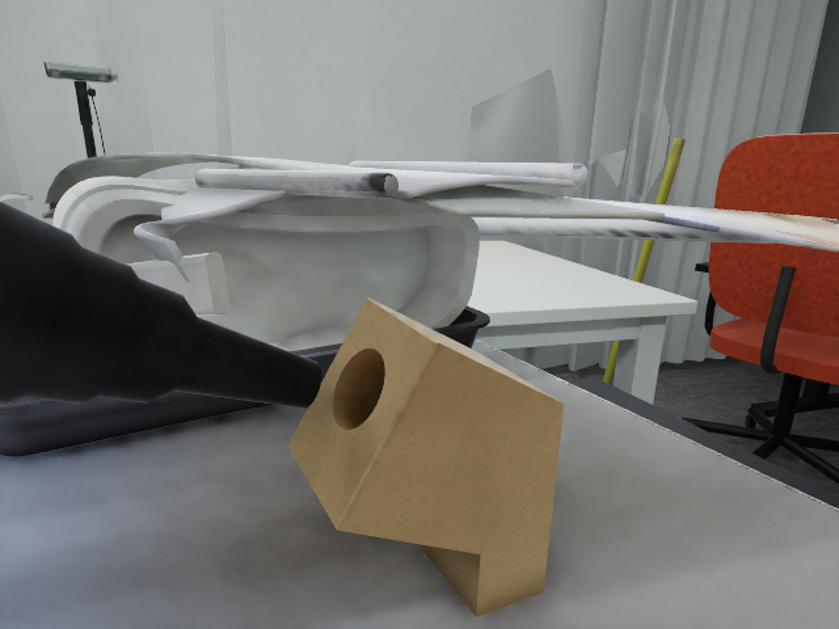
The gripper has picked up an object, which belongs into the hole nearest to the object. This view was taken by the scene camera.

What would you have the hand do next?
Swing the object's rear end 5° toward the top of the picture, pivoting on its leading end. Move the object 3 mm toward the top of the picture and 4 mm toward the viewer. Then push it straight in.
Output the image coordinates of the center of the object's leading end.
(309, 384)
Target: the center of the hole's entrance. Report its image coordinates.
(357, 388)
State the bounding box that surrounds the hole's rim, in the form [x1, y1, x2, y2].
[332, 348, 385, 429]
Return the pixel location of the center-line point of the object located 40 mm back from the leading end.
(98, 331)
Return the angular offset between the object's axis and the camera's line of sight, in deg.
63°
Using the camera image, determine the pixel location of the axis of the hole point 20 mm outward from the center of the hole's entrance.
(275, 357)
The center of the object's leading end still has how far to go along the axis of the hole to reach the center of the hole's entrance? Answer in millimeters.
9 mm
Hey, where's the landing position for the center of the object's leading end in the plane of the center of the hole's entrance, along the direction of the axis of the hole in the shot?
(343, 396)
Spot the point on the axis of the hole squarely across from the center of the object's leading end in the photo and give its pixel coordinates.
(322, 375)
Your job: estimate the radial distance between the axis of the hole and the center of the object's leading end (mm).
5 mm
